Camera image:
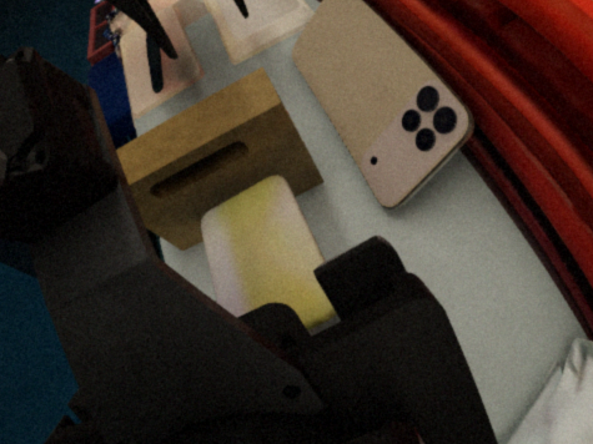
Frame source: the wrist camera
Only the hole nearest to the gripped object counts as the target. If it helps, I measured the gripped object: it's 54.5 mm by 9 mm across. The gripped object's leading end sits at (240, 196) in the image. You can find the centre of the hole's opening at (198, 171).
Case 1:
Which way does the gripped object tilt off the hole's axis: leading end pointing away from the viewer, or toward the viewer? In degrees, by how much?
away, 12 degrees

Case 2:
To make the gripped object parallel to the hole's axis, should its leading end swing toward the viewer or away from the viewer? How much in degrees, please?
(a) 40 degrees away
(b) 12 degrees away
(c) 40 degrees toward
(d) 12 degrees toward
d

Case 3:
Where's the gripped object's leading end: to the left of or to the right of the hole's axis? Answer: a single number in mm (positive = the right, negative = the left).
18.5

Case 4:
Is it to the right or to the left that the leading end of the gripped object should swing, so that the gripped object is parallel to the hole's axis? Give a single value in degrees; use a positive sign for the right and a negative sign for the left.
-1

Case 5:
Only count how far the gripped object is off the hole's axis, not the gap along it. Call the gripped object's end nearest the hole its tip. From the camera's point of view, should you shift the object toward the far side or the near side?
The near side

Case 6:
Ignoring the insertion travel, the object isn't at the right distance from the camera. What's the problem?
It's too far from the camera.
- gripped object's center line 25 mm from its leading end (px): (251, 227)
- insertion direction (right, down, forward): [-0.25, -0.73, 0.63]
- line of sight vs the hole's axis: 51 degrees
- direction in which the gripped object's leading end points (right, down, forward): [-0.21, -0.58, 0.79]
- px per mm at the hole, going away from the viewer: 1.2
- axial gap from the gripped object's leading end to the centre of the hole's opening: 12.1 mm
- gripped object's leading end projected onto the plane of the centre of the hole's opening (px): (235, 179)
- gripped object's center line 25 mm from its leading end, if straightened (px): (253, 233)
